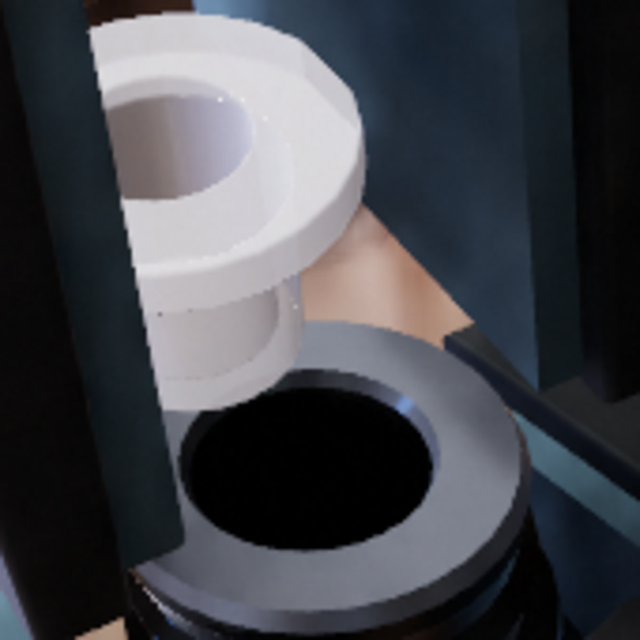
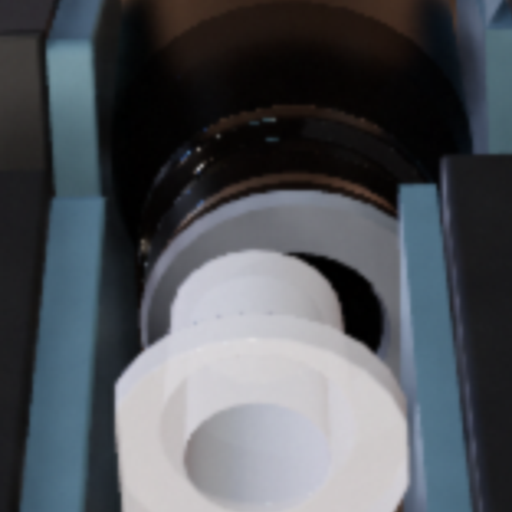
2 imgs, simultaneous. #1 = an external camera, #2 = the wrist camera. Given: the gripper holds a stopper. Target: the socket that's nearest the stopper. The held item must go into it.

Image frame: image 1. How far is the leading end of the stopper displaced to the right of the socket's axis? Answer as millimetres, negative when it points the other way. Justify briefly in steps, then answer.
Leading end at x=192, y=331, socket at x=306, y=457
Gap along the axis ≈ 5.3 mm
Pushed straight in, it lands at x=211, y=415
Its miss has a component of 84.5 px left
Scale that way ≈ 22.02 px/mm
Offset = 84.5 / 22.02 = 3.8 mm
So: -3.8

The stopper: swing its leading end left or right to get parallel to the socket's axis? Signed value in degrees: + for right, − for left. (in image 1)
+2

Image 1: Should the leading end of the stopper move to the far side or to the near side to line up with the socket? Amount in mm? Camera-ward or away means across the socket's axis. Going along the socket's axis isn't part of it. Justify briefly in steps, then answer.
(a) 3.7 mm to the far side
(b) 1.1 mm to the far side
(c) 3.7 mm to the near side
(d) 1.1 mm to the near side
Image 1: leading end at x=192, y=331, socket at x=306, y=457
Image 2: leading end at x=256, y=317, socket at x=296, y=333
Let g be the gap along the axis, d the offset away from image 1's camera, and s the offset to the right in image 1
s ≈ -3.8 mm
In image 1 it looks 6.3 mm out along the axis: 0.71 g + 0.7 d + 0.02 s = 6.3
In image 2 it looks -1.0 mm out along the axis: 0.56 g - 0.78 d + 0.29 s = -1.0
Solving: g = 5.3 mm, d = 3.7 mm
So: c

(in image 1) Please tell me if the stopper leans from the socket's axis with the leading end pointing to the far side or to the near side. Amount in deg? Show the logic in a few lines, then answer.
Leading end at x=192, y=331
10 mm back along its center line: x=165, y=175
If it were straight, that would be at x=155, y=164
The difference has a component of 11.9 px to the near side
At about 13.89 px/mm, that's 11.9 / 13.89 = 0.9 mm
Its tail end leans asin(0.9 / 10) = 5° that way, so its leading end points to the far side
So: far side, 5°

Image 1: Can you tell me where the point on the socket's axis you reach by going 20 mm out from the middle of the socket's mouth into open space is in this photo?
x=238, y=114

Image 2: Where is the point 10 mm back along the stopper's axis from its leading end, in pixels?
x=257, y=431

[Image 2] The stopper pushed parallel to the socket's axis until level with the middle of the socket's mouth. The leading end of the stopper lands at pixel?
x=255, y=268
